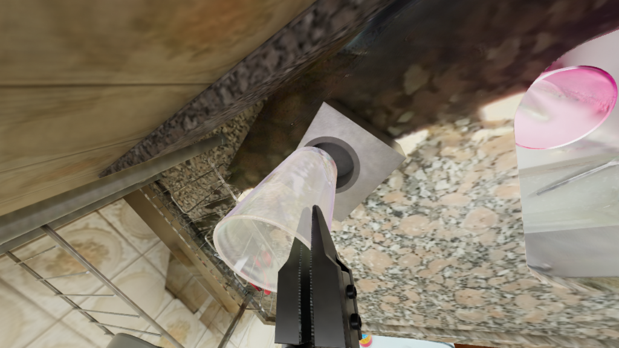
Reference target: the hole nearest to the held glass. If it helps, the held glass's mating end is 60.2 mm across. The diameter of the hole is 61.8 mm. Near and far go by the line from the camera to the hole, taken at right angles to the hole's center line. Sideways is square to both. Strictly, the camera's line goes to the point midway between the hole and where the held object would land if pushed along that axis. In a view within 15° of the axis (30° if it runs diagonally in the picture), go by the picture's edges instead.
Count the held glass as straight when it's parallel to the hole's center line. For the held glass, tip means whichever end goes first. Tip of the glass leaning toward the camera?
Yes
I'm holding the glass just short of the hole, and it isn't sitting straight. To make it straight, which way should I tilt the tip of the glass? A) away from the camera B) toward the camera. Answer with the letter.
A
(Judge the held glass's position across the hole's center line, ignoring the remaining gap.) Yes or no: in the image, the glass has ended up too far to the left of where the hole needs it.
Yes
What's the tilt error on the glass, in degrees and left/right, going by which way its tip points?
3° left
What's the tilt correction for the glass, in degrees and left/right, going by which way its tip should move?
3° right
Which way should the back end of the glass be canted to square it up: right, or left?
It should be canted left.
